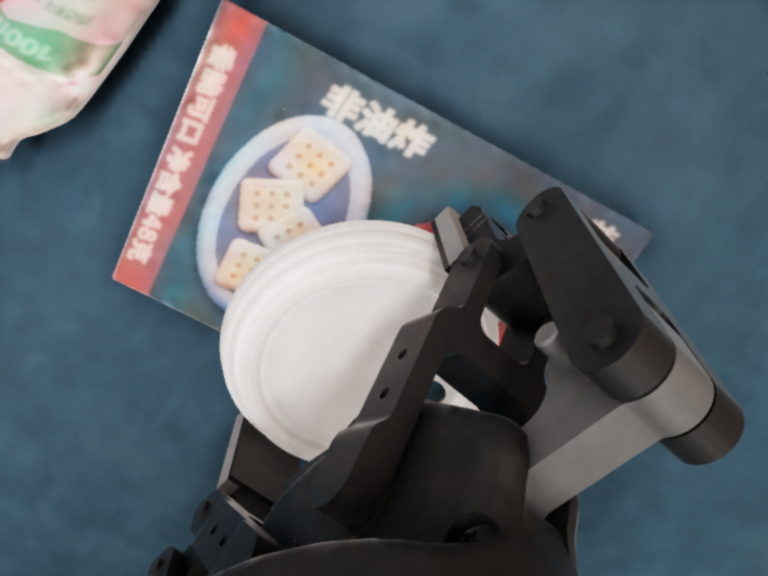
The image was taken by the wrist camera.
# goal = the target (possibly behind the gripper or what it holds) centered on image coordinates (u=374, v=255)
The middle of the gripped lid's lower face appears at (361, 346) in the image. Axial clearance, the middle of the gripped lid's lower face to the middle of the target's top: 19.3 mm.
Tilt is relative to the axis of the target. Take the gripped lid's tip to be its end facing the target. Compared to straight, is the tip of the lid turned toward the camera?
Yes

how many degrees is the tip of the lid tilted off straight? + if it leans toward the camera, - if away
+12°

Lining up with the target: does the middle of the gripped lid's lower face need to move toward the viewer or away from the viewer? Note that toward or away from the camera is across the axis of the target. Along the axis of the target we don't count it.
toward

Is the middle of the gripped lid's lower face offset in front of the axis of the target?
no

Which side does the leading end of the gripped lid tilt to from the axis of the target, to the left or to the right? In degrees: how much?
13 deg left

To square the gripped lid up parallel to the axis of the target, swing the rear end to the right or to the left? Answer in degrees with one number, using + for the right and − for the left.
-13
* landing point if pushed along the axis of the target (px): (366, 325)
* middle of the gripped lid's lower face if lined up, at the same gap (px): (370, 270)
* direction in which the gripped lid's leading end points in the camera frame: [-0.14, -0.50, 0.85]
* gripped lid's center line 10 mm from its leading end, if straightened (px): (359, 359)
